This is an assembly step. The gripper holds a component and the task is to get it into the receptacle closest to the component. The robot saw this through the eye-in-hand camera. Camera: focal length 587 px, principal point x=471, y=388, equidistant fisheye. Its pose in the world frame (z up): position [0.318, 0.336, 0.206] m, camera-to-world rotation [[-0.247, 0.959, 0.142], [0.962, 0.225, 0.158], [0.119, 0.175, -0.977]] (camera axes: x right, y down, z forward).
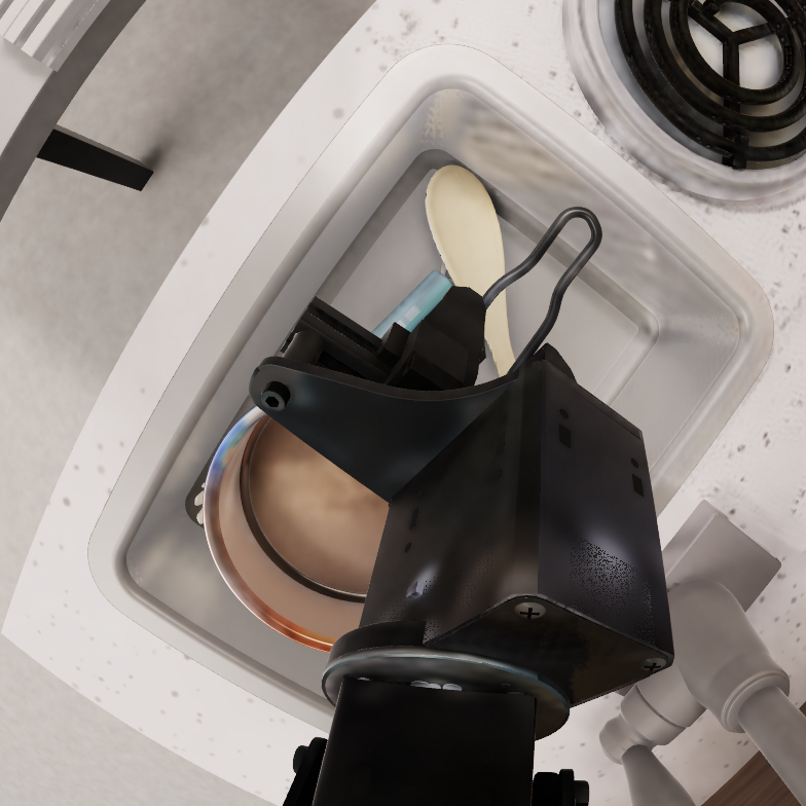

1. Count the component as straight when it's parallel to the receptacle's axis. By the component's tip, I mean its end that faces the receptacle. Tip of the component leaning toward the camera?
Yes

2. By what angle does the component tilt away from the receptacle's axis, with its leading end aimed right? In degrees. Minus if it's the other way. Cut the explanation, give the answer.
+1

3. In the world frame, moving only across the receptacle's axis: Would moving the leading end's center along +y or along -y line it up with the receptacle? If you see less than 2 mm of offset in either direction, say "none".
+y

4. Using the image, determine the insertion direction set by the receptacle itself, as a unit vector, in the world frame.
[0.00, 0.00, -1.00]

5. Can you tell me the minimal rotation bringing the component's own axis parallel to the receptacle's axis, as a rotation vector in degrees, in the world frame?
[0, -5, 0]

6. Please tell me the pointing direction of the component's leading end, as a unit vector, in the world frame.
[-0.09, 0.00, -1.00]

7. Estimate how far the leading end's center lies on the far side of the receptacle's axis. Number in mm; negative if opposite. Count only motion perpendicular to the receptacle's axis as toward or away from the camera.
+8

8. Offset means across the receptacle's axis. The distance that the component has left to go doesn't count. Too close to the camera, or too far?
Too far.
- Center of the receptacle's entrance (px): x=425, y=462
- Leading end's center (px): x=365, y=493
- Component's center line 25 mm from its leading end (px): x=359, y=528
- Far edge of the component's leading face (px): x=368, y=596
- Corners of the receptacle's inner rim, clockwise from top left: x=445, y=60, x=764, y=327, x=419, y=754, x=105, y=576
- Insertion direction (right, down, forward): [-0.12, -0.18, 0.98]
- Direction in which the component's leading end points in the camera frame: [-0.09, -0.26, 0.96]
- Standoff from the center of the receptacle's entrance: 13 mm
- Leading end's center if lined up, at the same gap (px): x=426, y=473
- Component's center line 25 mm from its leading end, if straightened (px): x=361, y=522
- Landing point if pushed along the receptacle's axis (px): x=367, y=481
